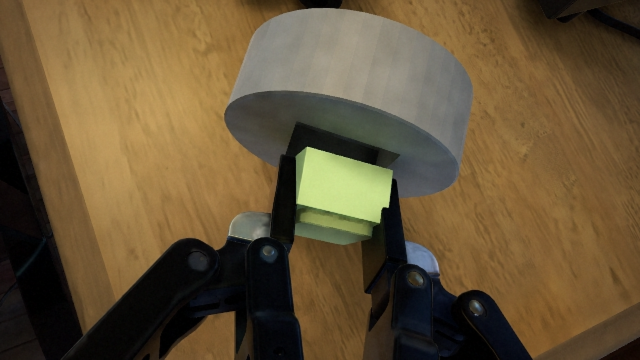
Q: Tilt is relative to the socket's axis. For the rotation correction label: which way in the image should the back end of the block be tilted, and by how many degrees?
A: Left, 6°

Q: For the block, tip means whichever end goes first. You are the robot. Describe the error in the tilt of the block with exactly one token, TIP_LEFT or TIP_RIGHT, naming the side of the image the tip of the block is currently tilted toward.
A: TIP_LEFT

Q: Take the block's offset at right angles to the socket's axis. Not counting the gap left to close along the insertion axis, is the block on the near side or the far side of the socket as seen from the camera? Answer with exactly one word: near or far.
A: near

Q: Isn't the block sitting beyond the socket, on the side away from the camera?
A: No
